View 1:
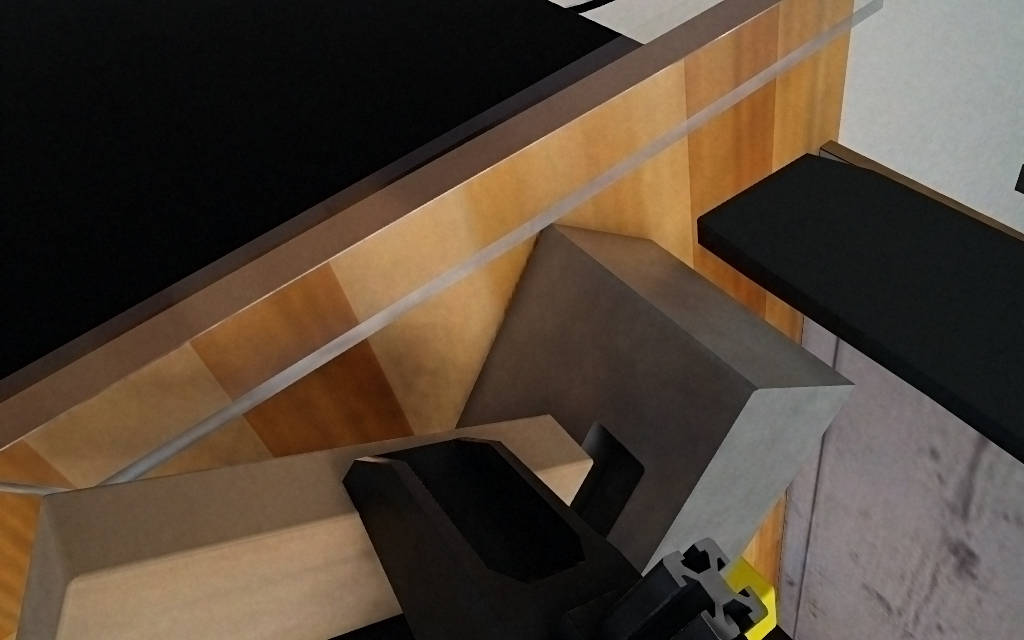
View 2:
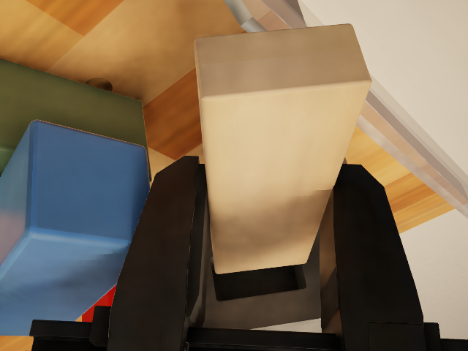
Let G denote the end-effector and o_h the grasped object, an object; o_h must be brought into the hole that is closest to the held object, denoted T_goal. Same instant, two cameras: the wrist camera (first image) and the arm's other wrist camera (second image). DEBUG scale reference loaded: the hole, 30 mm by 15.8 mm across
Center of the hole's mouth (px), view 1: (588, 499)
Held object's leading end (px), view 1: (543, 491)
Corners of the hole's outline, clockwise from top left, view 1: (595, 418), (646, 468), (582, 580), (538, 526)
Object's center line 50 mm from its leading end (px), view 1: (320, 538)
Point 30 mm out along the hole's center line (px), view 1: (477, 518)
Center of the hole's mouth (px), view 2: (257, 272)
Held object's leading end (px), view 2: (258, 248)
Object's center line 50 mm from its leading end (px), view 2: (266, 165)
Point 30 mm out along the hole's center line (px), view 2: (263, 230)
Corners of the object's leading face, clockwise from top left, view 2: (210, 233), (298, 222), (307, 264), (215, 275)
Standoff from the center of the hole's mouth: 10.1 mm
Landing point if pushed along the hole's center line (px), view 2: (256, 261)
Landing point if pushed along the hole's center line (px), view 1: (577, 485)
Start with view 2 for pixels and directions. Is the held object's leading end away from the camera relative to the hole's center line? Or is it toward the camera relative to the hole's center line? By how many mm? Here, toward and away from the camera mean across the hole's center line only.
Away, 3.9 mm
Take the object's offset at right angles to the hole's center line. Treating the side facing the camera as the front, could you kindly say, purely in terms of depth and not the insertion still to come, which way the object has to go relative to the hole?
Toward the front
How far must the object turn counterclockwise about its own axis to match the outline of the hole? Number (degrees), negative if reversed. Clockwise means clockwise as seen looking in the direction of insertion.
+2
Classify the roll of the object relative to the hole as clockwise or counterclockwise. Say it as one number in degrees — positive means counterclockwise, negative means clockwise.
-2
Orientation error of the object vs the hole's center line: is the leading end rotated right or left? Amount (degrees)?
Right, 1 degree
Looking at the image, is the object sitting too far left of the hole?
Yes
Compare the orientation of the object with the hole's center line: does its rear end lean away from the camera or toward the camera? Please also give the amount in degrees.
Toward, 2 degrees
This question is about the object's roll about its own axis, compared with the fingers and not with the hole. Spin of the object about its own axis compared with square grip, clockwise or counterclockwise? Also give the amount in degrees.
Counterclockwise, 10 degrees
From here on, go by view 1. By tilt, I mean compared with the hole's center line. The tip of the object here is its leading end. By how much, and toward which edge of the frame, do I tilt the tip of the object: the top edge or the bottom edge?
2° toward the bottom edge
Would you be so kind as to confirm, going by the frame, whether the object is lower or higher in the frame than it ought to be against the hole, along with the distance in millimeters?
Higher, 3.1 mm
